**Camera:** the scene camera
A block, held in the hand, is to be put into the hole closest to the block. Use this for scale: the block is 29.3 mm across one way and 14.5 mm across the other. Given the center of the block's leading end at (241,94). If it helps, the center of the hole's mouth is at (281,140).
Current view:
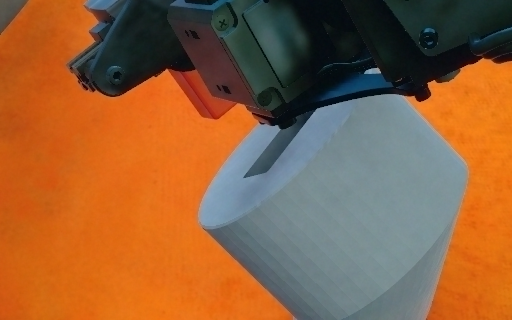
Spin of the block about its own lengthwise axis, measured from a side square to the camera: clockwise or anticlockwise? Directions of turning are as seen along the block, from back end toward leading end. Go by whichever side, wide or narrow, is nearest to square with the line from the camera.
anticlockwise
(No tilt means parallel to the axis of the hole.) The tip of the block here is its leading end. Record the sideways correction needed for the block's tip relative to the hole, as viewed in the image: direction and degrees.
Right, 9°
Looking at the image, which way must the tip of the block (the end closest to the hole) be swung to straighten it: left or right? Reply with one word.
right
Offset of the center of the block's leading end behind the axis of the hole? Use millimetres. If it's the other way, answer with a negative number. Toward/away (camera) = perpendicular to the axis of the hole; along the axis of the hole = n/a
1
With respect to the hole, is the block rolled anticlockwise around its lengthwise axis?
no
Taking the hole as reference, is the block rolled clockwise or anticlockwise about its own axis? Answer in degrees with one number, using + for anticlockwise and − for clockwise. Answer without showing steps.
-13
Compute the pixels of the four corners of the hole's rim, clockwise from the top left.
(295,110), (322,101), (267,172), (241,178)
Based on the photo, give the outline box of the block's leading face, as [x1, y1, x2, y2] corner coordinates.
[202, 68, 281, 121]
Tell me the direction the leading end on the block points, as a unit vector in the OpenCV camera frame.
[0.56, 0.78, 0.29]
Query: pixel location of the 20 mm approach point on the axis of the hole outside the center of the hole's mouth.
(242,100)
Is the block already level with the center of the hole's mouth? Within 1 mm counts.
no
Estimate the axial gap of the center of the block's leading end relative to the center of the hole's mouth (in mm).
21
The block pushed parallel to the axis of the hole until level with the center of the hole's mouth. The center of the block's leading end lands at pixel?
(283,137)
